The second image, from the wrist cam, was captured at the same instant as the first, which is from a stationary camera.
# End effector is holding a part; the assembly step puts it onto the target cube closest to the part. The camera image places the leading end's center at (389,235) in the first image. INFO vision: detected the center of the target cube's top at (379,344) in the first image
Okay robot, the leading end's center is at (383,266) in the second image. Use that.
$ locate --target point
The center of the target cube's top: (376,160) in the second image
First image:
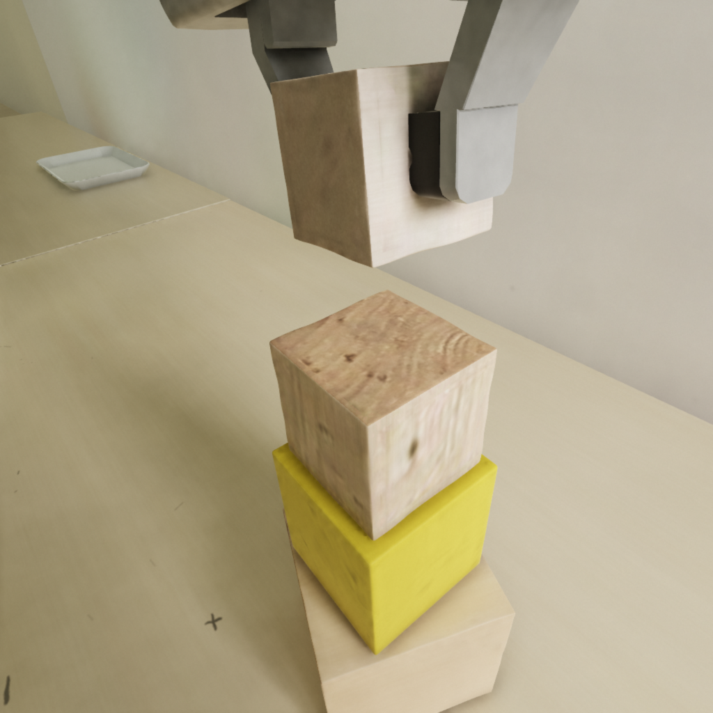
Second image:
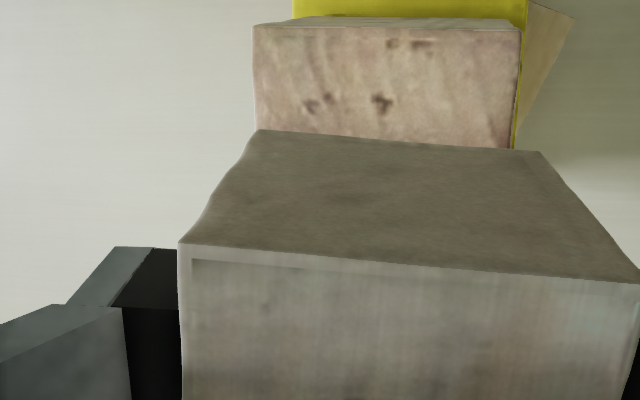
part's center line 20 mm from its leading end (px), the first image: (384,159)
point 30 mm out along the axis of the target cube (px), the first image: (377,252)
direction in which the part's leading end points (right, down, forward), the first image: [0.09, 0.87, 0.48]
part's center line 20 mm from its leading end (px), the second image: (384,338)
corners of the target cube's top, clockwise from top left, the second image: (249,23), (524,28), (499,291), (255,269)
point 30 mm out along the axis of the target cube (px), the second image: (351,208)
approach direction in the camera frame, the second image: [0.21, -0.30, 0.93]
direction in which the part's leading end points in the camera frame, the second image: [0.08, -0.35, 0.93]
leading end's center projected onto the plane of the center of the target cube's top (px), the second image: (402,205)
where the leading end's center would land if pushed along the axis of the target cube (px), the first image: (389,326)
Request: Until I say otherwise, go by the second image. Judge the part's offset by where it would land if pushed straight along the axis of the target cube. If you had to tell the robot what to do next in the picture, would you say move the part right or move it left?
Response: I'd say move it left.
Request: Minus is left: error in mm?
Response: 8 mm
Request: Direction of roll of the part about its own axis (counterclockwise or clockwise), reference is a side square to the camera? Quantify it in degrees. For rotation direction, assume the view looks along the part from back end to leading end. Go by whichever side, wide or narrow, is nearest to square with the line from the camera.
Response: 7° clockwise
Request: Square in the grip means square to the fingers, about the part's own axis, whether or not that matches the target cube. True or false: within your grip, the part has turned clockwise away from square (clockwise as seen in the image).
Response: True
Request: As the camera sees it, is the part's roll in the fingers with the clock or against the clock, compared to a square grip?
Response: with the clock
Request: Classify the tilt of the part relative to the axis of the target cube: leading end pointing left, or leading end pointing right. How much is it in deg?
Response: 8° left
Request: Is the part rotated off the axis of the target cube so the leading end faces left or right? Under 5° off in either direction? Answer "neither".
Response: left
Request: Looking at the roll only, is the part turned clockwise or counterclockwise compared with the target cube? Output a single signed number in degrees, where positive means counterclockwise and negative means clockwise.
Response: -4
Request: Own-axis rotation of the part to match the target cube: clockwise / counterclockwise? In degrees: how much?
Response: 4° counterclockwise
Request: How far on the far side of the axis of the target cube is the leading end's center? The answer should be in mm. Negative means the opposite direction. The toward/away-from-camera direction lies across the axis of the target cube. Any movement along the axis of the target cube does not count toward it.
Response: 6
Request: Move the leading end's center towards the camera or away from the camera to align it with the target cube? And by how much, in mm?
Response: 6 mm towards
